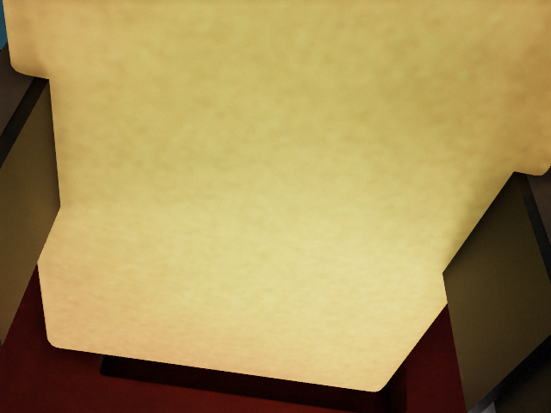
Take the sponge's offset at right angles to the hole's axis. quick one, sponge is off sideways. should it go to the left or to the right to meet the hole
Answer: to the right

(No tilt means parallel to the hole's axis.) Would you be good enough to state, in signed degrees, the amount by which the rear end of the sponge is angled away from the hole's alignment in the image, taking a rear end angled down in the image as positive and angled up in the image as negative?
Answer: -15°

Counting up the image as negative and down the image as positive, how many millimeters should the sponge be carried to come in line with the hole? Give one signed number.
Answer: +1.7 mm

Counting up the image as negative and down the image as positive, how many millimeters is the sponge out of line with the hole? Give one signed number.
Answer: -1.7 mm

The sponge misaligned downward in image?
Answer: No
